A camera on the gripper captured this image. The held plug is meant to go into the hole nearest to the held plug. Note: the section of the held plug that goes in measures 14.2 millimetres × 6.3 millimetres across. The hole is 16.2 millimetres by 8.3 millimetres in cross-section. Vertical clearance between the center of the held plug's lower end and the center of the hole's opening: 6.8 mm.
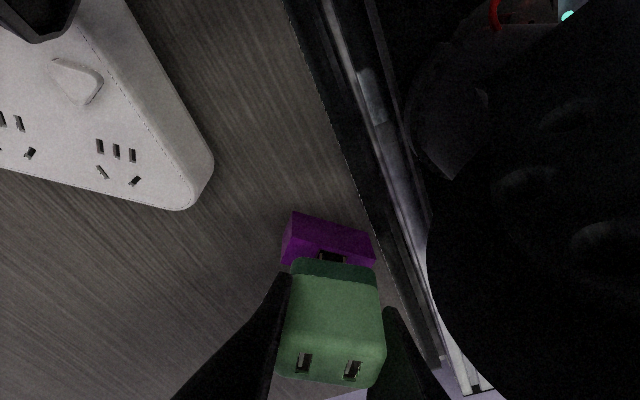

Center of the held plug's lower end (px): (331, 258)
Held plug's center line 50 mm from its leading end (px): (328, 340)
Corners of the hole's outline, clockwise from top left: (320, 249), (346, 256), (340, 266), (315, 260)
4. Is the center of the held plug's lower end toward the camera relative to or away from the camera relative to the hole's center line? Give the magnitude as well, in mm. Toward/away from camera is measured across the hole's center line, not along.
Toward, 5.8 mm
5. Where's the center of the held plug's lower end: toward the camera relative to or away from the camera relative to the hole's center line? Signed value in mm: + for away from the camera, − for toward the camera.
-5.8
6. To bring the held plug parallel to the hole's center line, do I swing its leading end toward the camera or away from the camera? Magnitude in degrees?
Toward, 1.7°
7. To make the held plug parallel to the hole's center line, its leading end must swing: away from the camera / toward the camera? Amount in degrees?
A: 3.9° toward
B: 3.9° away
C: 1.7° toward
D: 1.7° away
C
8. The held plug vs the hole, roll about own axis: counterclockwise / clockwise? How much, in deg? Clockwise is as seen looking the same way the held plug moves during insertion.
Counterclockwise, 12.5°
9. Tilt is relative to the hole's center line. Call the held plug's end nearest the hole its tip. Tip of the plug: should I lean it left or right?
Left.
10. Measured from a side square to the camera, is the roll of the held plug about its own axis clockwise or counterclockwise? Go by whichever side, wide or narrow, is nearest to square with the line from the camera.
Clockwise
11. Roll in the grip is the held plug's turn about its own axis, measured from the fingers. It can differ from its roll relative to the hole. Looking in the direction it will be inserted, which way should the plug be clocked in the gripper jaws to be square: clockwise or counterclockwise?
Clockwise
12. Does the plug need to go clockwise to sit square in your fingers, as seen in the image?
Yes
